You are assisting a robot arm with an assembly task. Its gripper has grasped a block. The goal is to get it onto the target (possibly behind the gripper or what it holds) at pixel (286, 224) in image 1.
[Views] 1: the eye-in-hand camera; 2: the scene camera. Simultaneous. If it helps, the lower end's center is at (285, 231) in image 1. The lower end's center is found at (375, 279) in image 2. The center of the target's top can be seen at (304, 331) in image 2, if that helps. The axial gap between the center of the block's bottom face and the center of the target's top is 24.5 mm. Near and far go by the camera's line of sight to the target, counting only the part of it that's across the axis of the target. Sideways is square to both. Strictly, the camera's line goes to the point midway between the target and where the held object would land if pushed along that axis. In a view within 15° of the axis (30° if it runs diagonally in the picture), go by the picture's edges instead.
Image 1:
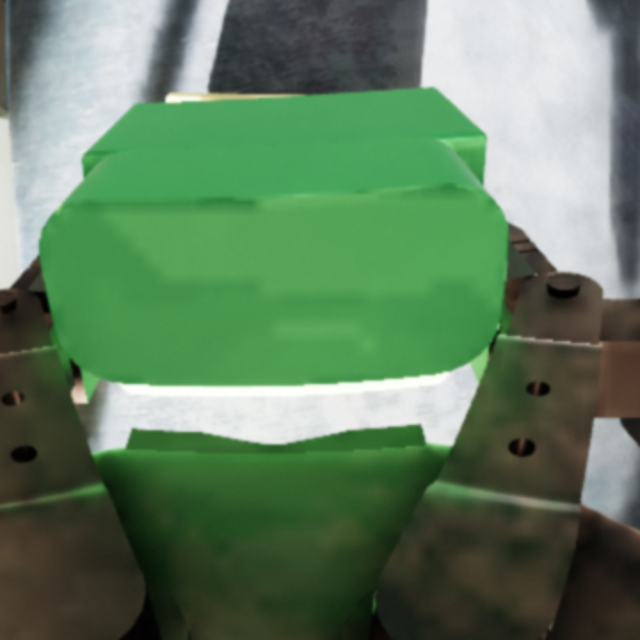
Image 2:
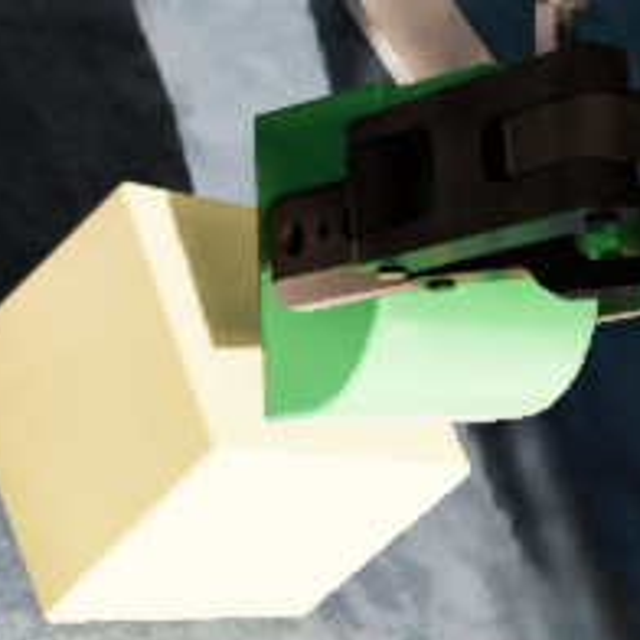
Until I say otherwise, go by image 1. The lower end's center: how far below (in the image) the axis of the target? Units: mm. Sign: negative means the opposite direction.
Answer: 3.0
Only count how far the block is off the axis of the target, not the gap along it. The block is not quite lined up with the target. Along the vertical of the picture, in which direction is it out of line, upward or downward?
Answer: Downward
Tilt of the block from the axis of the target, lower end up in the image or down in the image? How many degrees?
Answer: 28° up
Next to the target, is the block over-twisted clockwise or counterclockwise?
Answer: counterclockwise
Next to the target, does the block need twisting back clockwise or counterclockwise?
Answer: clockwise
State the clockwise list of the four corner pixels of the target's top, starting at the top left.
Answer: (158, 90), (420, 93), (423, 356), (142, 350)
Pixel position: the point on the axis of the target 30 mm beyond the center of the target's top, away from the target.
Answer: (286, 216)
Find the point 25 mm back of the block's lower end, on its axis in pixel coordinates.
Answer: (283, 287)
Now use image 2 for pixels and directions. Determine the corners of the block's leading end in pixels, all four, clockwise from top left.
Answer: (237, 112), (473, 156), (493, 421), (261, 424)
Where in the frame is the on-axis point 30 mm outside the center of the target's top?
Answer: (387, 253)
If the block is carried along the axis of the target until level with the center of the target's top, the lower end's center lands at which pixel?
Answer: (307, 342)
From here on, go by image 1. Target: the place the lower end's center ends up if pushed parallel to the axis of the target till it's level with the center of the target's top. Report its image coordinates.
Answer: (285, 236)
